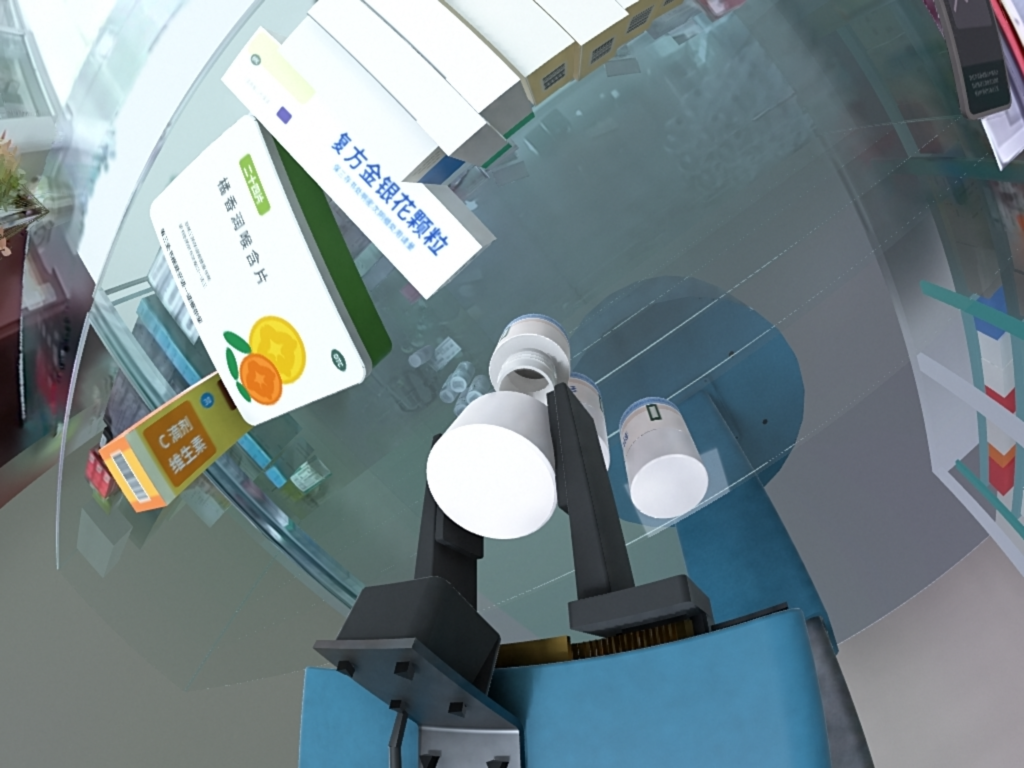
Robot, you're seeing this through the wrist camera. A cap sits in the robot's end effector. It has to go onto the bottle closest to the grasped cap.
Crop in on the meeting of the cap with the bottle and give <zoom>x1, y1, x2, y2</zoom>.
<zoom>440, 310, 640, 510</zoom>
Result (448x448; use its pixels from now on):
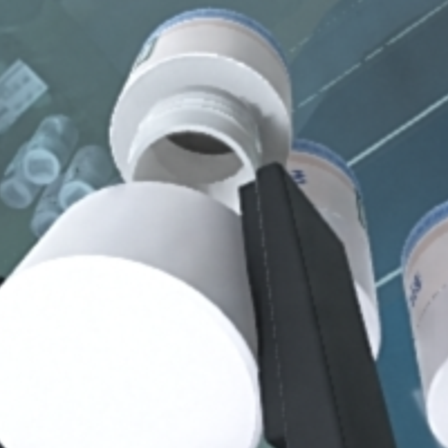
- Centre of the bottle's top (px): (190, 185)
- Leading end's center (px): (159, 303)
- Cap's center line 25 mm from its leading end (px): (113, 391)
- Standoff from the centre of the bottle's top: 50 mm
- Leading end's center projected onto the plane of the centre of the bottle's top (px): (190, 170)
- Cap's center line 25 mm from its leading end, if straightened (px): (136, 402)
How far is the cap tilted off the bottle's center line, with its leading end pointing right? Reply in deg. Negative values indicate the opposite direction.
8
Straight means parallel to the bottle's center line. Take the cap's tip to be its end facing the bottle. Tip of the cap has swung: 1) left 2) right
2
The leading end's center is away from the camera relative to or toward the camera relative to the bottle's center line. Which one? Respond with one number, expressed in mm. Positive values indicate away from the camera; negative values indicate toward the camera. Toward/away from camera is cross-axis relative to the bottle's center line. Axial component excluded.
-3
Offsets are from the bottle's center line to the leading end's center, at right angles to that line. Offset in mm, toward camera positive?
3 mm
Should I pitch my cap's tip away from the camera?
No.
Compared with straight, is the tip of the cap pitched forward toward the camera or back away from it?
The tip is pitched back away from the camera.
